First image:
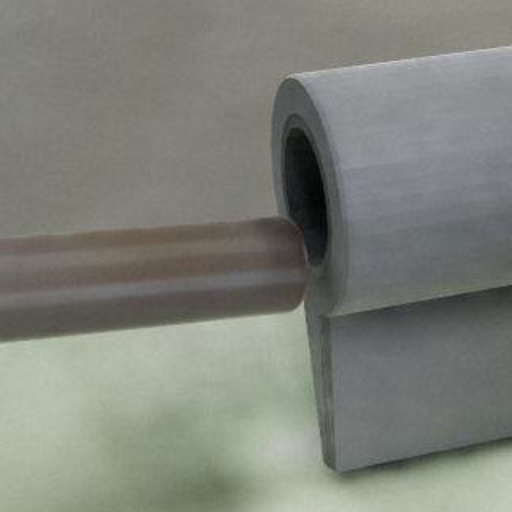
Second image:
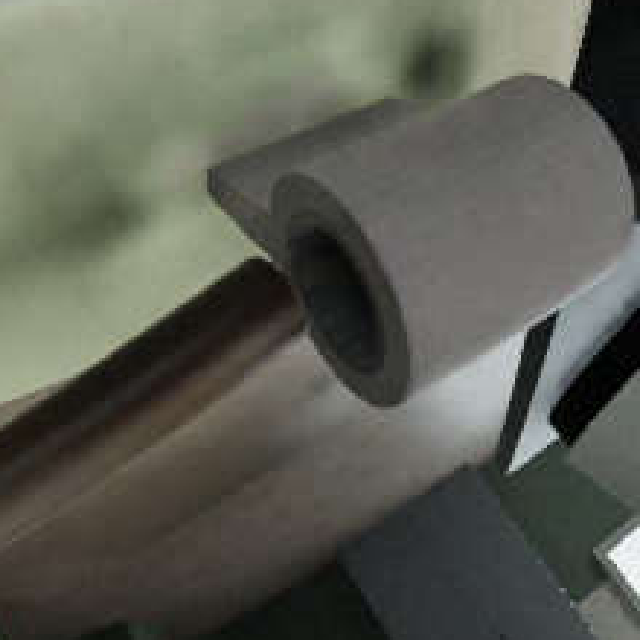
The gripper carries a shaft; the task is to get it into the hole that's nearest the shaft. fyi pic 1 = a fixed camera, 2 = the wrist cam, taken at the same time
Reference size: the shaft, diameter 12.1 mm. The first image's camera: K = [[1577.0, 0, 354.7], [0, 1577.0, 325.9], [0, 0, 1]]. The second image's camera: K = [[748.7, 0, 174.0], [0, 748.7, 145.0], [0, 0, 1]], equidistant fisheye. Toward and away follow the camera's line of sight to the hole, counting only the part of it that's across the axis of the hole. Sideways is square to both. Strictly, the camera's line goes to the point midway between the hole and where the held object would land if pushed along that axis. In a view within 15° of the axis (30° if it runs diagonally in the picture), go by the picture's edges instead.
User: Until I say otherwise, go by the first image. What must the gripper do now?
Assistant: Swing the shaft's rear end 4 degrees toward the bottom of the picture and 11 degrees further from the camera, pivoting on its leading end. Move the shaft 8 mm toward the top of the picture. Then push it straight in.
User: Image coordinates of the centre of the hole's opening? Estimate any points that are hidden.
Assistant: (305,197)
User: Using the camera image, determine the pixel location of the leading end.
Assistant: (290,264)
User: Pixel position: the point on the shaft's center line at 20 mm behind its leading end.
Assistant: (139,277)
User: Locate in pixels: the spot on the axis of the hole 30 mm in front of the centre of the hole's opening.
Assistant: (66,234)
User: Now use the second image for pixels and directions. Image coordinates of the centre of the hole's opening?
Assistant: (333,293)
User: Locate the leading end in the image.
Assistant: (281,292)
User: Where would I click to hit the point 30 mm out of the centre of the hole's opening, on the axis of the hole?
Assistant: (91,401)
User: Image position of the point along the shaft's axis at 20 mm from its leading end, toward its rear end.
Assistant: (150,387)
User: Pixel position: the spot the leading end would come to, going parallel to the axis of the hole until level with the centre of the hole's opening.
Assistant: (303,281)
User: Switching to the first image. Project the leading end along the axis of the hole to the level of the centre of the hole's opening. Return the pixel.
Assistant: (315,259)
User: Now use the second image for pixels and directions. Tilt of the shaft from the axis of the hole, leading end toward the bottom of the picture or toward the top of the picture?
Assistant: Up
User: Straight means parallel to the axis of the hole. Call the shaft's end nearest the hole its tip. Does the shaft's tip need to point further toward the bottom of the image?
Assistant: Yes
